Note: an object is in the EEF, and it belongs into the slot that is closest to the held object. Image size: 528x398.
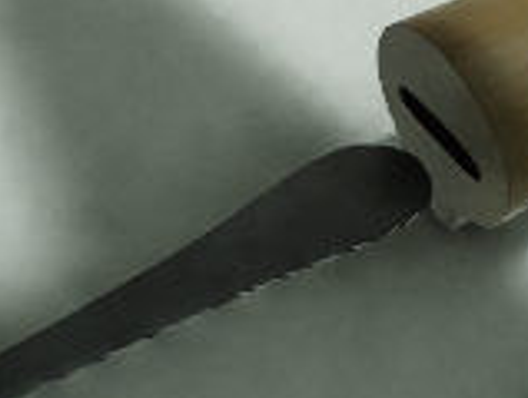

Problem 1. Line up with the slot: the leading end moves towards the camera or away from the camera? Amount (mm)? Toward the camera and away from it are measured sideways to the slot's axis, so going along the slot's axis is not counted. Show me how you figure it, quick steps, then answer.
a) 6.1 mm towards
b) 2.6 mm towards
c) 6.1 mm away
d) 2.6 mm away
Leading end at [415, 160], slot at [438, 131]
Gap along the axis ≈ 5.1 mm
Pushed straight in, it lands at [436, 149]
Its miss has a component of 11.1 px away from the camera
Scale that way ≈ 1.82 px/mm
Offset = 11.1 / 1.82 = 6.1 mm
Answer: a
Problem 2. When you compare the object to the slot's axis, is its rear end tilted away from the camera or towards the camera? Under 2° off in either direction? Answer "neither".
towards
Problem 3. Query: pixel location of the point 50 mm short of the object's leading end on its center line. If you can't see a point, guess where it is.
[184, 288]
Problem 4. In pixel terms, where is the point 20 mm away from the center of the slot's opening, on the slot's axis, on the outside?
[349, 177]
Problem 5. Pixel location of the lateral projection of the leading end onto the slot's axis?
[417, 142]
